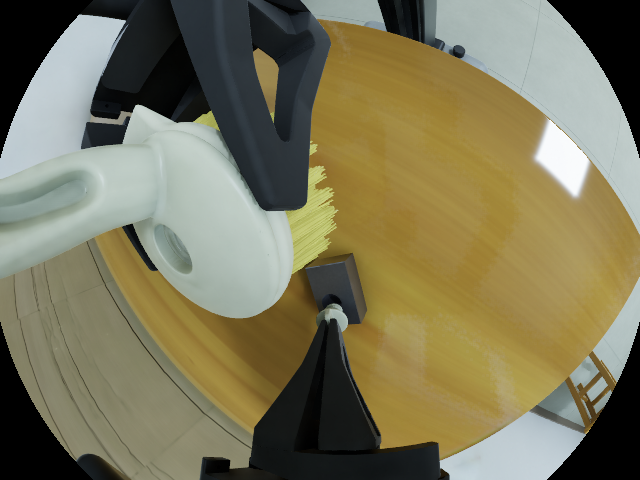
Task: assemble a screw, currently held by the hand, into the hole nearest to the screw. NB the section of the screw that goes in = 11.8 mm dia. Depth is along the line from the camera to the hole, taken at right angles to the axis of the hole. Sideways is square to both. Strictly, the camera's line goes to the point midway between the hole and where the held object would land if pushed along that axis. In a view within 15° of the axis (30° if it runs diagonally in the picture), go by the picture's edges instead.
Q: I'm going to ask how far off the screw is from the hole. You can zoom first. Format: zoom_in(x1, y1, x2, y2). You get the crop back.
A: zoom_in(280, 250, 380, 350)
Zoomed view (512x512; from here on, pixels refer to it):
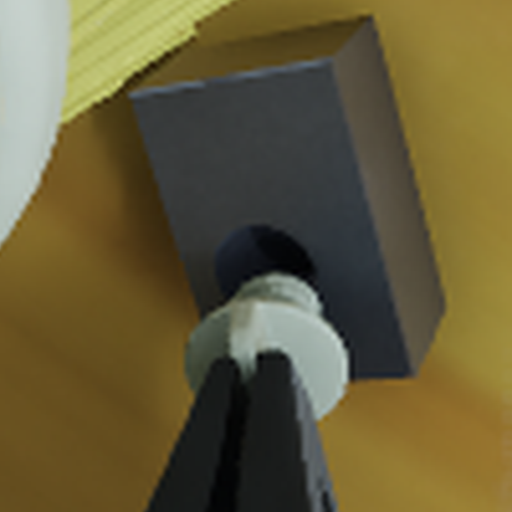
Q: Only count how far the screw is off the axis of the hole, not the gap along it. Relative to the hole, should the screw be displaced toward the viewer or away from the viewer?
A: Toward the viewer
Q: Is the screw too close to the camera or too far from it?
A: Too far
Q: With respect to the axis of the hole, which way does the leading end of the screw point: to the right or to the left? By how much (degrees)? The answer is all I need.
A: Left, 13°
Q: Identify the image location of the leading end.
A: (277, 304)
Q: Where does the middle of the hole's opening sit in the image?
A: (264, 274)
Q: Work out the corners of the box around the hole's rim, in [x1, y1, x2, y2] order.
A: [214, 225, 317, 321]
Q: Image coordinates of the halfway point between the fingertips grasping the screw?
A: (261, 372)
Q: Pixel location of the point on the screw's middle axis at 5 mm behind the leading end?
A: (274, 324)
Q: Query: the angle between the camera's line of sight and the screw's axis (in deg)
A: 33°
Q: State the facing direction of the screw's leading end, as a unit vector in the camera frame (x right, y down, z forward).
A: [0.14, -0.26, 0.96]
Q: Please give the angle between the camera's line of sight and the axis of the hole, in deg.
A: 35°
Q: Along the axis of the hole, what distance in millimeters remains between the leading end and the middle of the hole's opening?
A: 1.6 mm
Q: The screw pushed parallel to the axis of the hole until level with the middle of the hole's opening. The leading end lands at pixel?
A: (281, 298)
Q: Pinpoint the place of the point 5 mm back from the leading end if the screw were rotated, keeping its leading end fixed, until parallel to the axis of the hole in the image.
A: (264, 322)
